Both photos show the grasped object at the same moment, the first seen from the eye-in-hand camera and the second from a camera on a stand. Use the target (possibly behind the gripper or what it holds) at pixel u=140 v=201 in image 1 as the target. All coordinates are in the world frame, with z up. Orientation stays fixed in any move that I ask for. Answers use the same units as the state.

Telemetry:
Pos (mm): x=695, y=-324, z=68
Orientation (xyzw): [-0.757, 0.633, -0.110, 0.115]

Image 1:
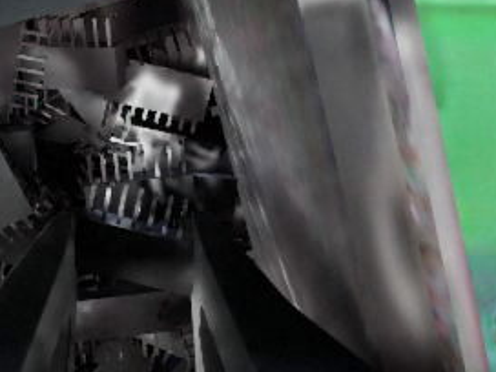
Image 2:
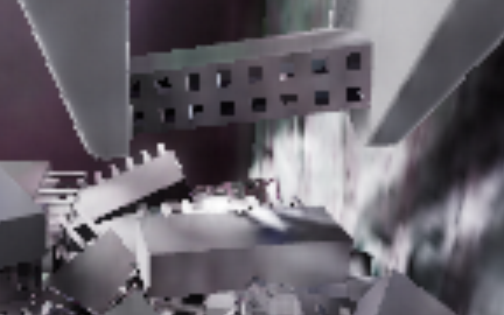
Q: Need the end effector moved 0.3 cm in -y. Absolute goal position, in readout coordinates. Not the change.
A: x=695, y=-327, z=68
